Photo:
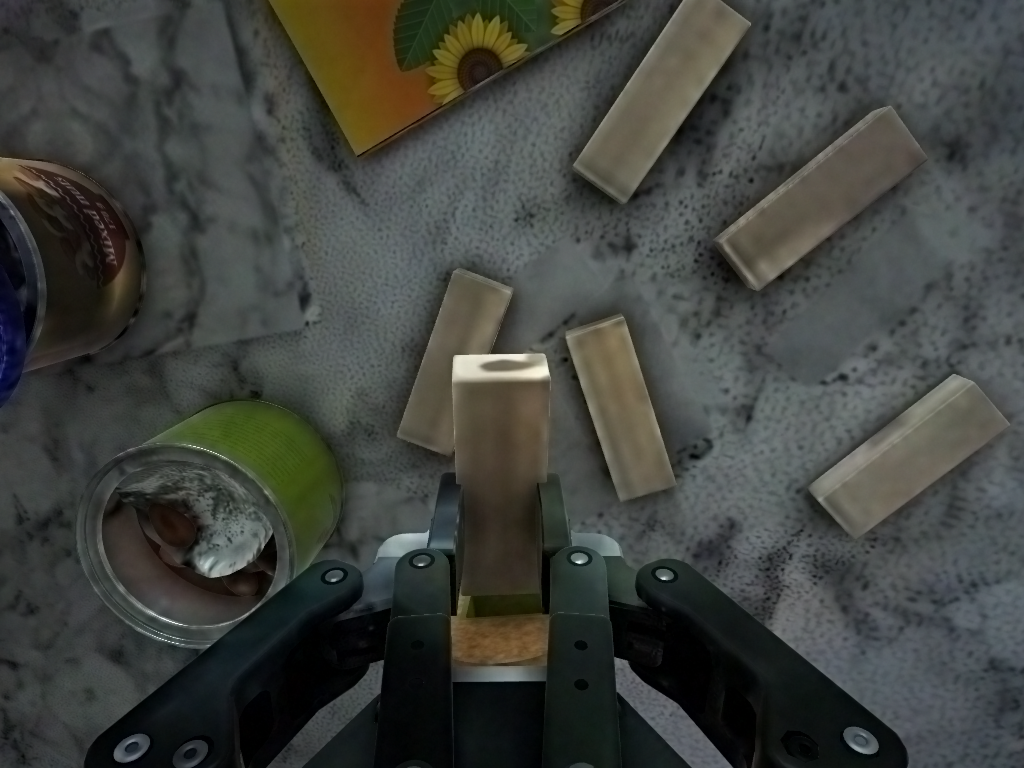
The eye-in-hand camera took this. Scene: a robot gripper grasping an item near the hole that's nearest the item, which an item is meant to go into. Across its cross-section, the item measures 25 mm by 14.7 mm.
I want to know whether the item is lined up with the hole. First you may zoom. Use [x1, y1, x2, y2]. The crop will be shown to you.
[280, 280, 710, 710]
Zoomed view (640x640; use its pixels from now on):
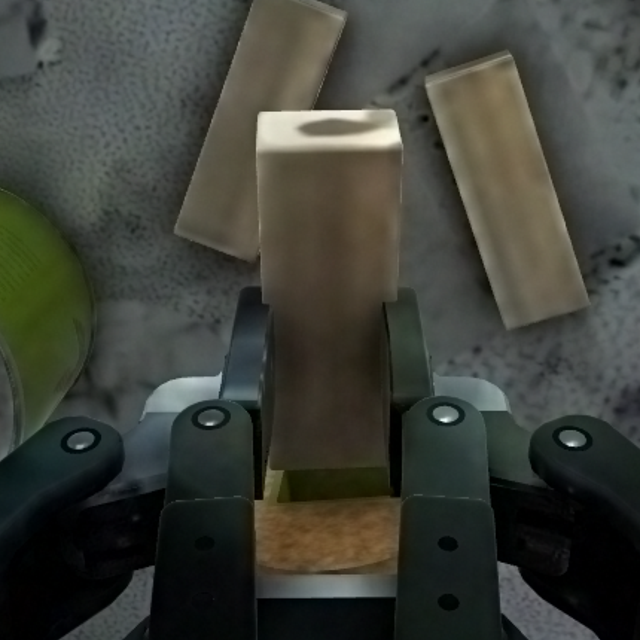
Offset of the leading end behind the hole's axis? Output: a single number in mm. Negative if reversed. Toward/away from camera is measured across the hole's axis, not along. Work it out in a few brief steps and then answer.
Leading end at (328, 443), hole at (337, 479)
Gap along the axis ≈ 14.7 mm
Pushed straight in, it lands at (337, 505)
Its miss has a component of 25.5 px toward the viewer
Scale that way ≈ 2.52 px/mm
Offset = 25.5 / 2.52 = 10.1 mm
So: -10.1
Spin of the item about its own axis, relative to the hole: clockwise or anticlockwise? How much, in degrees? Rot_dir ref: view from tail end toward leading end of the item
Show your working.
Across its leading end, its midline runs from (269, 445) to (387, 441)
Matched to the hole, that would run from (269, 441) to (388, 446)
So it's rolled about 6° anticlockwise
So: 6° anticlockwise
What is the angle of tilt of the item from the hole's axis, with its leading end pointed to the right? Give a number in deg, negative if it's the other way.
-6
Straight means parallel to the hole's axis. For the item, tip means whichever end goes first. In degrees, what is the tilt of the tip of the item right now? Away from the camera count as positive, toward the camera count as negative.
+16°
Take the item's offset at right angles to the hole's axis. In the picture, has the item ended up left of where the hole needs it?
Yes
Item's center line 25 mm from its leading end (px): (328, 352)
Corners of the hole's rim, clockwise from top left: (285, 464), (395, 457), (393, 495), (276, 503)
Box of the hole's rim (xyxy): [276, 457, 395, 503]
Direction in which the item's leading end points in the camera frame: [-0.01, 0.87, 0.49]
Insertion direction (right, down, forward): [0.12, 0.96, 0.23]
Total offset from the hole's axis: 10.1 mm
